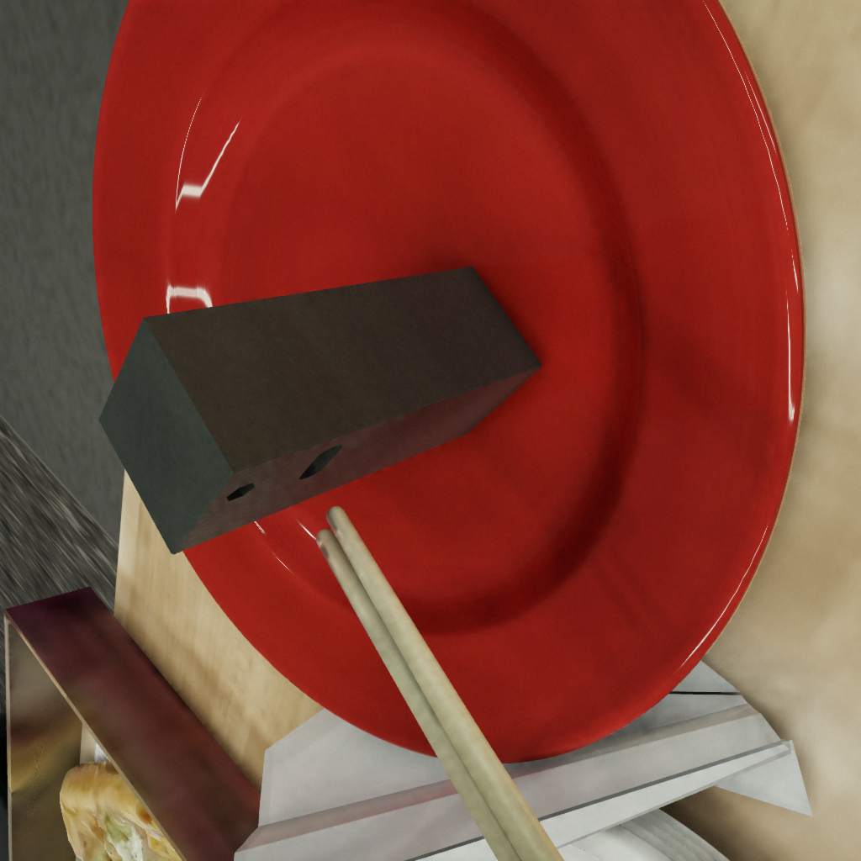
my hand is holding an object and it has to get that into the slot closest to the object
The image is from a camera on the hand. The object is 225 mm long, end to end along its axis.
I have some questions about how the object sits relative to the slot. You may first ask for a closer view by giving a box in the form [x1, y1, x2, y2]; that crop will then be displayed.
[180, 320, 500, 640]
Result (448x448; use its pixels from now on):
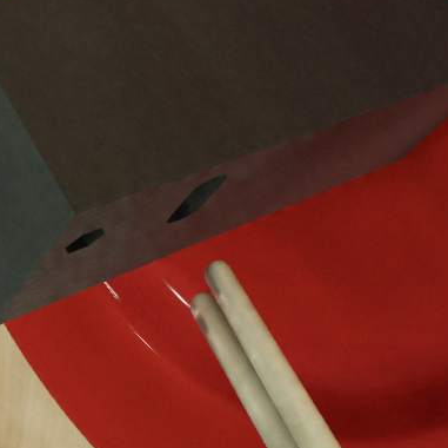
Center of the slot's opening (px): [196, 199]
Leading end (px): [205, 282]
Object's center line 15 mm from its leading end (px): [255, 366]
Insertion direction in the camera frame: [-0.54, -0.82, 0.20]
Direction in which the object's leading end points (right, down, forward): [-0.52, -0.68, 0.51]
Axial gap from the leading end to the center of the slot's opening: 11.2 mm
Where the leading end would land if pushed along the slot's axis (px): [166, 216]
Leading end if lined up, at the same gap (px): [236, 264]

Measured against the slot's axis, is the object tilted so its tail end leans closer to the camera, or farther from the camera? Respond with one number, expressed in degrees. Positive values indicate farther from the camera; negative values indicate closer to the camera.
-20

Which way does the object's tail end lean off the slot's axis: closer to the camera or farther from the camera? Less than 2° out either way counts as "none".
Closer

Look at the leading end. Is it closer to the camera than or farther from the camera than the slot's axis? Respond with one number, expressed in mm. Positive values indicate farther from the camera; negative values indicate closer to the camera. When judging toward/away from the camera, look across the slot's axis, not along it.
-0.5
